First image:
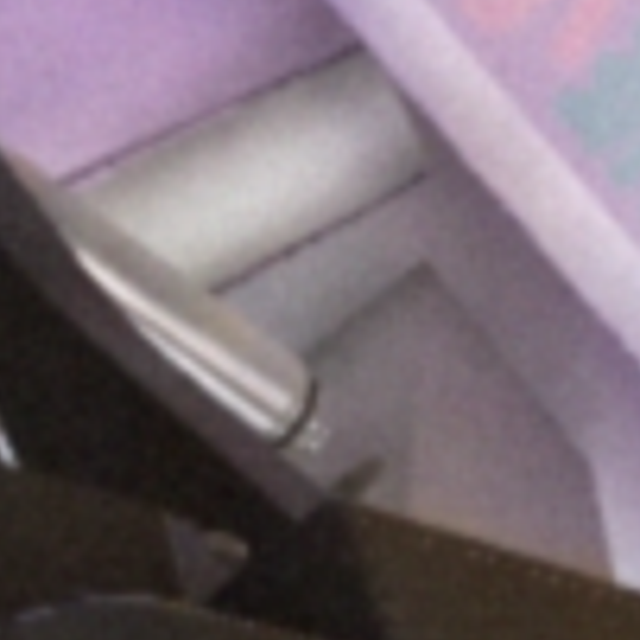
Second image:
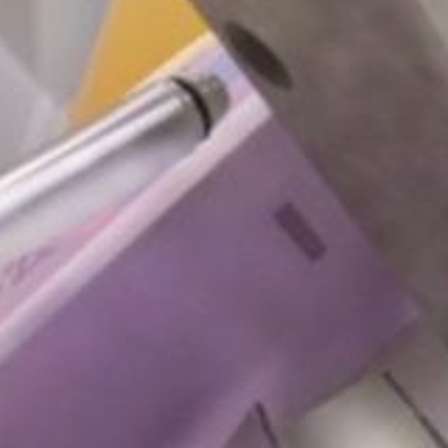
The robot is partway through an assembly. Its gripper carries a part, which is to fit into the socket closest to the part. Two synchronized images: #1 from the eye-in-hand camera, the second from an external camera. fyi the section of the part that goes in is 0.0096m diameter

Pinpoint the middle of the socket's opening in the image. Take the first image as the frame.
[342, 493]

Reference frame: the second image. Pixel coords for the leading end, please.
[219, 89]

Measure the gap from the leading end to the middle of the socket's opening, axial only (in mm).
5.3

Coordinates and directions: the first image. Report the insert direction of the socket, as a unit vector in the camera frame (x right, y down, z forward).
[0.63, 0.78, -0.06]

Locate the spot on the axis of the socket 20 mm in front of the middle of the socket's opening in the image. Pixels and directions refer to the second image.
[128, 172]

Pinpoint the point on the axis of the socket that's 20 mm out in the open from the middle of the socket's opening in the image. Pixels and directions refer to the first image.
[219, 336]

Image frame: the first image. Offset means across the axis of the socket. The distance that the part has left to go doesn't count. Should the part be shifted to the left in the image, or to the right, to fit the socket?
It should be shifted to the left.

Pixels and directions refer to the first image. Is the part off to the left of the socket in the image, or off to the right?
It's off to the right.

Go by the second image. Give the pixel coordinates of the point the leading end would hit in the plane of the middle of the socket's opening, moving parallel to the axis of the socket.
[253, 59]

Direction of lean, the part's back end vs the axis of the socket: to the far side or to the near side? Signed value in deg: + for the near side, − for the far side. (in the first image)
15

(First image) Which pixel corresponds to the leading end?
[325, 437]

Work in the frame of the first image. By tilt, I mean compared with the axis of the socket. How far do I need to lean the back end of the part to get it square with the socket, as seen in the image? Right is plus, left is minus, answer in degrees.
15°

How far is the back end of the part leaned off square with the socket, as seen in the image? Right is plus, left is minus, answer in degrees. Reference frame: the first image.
-15°

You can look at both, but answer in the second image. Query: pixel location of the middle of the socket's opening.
[257, 56]

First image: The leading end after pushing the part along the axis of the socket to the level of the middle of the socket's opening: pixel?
[357, 478]

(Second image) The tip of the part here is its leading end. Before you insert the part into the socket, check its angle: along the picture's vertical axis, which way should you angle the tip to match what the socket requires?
Up

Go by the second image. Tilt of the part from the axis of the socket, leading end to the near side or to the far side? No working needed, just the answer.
Far side

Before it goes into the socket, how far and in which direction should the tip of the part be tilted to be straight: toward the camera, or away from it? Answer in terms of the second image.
18° toward the camera
